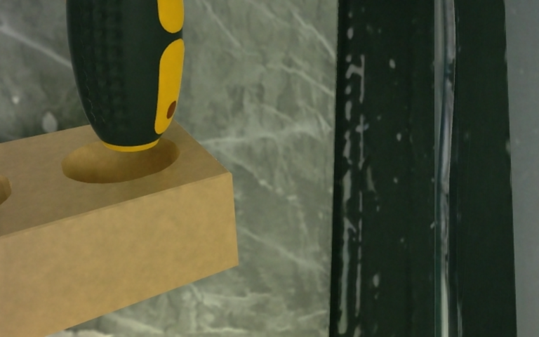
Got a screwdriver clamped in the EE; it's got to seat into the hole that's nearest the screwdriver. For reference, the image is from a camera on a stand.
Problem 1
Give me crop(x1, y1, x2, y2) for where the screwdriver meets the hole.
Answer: crop(20, 0, 300, 280)
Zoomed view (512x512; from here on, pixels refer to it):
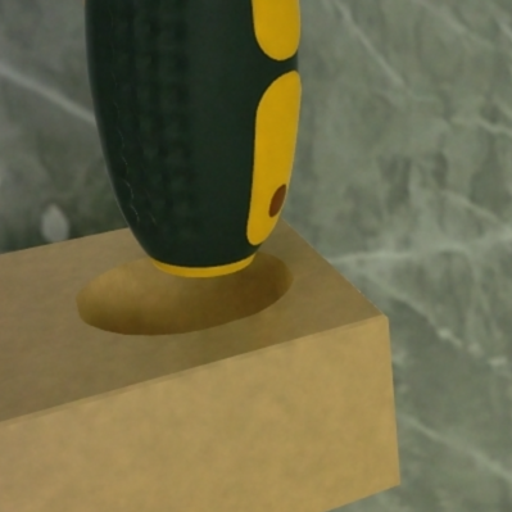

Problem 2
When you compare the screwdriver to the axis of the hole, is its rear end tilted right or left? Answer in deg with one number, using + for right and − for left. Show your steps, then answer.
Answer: Leading end at (203, 258)
30 mm back along its center line: (197, 90)
If it were straight, that would be at (173, 88)
The difference has a component of 22.2 px right
At about 6.46 px/mm, that's 22.2 / 6.46 = 3.4 mm
Its rear end leans asin(3.4 / 30) = 7° that way, so its leading end points left
Final answer: 7

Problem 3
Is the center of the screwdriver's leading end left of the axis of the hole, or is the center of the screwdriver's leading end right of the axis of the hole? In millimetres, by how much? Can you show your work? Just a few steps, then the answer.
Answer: Leading end at (203, 258), hole at (186, 287)
Gap along the axis ≈ 3.9 mm
Pushed straight in, it lands at (207, 278)
Its miss has a component of 22.2 px right
Scale that way ≈ 5.89 px/mm
Offset = 22.2 / 5.89 = 3.8 mm
Final answer: 3.8 mm right

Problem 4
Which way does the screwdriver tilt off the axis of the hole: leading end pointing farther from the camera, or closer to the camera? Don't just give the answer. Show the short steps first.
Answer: If it were straight, the screwdriver would be seen about 67° from end-on
It's seen about 63° from end-on
Its rear end leans 67 - 63 = 4° closer to the camera, so its leading end points farther from the camera
Final answer: Farther

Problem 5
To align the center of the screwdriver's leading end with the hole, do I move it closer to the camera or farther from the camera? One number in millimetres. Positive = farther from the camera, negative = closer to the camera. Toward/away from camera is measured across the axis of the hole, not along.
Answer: -2.2

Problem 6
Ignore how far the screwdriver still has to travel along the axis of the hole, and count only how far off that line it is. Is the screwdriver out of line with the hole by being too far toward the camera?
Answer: No
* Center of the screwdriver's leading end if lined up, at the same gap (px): (182, 267)
